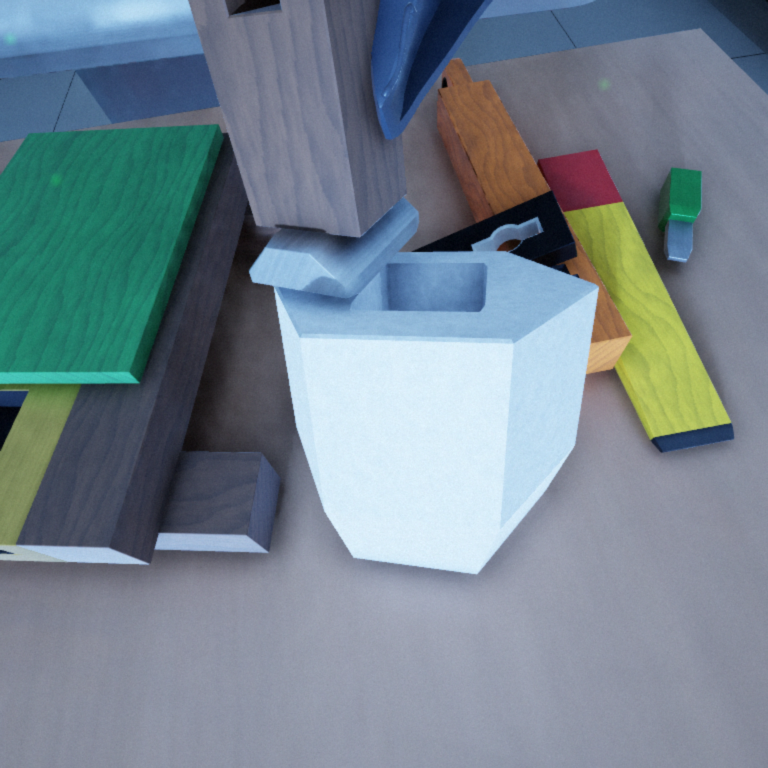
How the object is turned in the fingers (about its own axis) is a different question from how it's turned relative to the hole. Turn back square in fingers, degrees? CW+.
-13°
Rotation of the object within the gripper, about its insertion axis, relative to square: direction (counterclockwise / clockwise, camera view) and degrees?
clockwise, 13°
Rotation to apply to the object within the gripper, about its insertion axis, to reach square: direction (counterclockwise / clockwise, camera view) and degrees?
counterclockwise, 13°
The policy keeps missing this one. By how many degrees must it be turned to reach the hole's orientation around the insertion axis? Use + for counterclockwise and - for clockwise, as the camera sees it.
16°
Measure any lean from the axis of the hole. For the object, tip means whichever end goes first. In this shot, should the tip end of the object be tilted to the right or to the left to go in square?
It should be tilted to the left.
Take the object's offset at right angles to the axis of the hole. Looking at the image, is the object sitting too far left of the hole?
Yes
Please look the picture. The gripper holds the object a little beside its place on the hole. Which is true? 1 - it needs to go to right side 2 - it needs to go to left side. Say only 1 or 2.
1
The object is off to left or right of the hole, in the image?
Left
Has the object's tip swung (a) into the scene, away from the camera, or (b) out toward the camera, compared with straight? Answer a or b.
a
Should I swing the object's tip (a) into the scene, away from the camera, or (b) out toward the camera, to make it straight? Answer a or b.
b
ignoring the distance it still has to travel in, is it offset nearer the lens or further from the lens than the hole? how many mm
further from the lens, 5.7 mm
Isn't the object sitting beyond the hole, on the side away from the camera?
Yes
